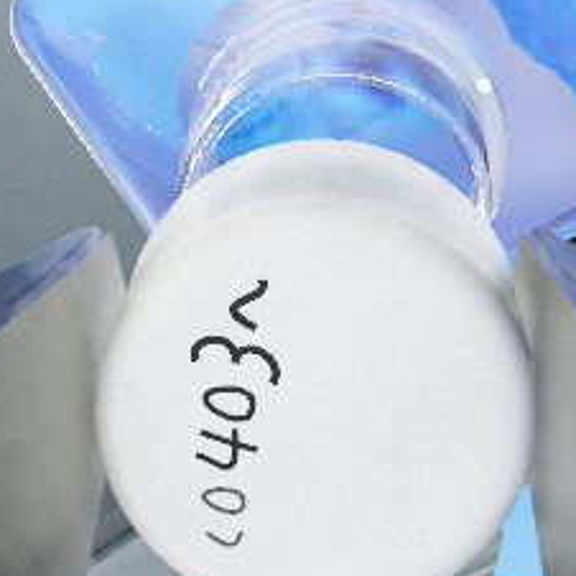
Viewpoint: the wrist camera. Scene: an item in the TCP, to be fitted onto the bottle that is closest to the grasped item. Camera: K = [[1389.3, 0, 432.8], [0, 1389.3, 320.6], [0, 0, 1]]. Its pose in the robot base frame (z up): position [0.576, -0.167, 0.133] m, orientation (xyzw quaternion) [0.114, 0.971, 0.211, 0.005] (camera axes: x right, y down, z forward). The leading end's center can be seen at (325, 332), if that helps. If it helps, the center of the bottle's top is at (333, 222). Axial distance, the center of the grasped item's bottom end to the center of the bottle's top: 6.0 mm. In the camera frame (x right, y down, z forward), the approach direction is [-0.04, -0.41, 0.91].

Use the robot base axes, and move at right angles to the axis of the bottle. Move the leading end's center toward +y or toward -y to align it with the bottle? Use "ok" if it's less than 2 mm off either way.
-y
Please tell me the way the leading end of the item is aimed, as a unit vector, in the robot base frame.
[0.04, 0.11, -0.99]
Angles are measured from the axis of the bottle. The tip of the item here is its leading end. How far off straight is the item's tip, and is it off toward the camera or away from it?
7°, away from the camera
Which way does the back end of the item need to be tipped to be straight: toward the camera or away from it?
The back end needs to be tipped away from the camera.
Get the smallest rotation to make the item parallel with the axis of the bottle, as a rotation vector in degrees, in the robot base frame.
[-6, 2, 0]
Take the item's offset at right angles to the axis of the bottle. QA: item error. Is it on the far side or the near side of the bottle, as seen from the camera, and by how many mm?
Far side, 9.9 mm
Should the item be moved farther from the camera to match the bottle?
No
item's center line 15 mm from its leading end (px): (321, 383)
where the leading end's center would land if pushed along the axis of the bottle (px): (327, 309)
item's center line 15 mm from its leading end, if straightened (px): (320, 399)
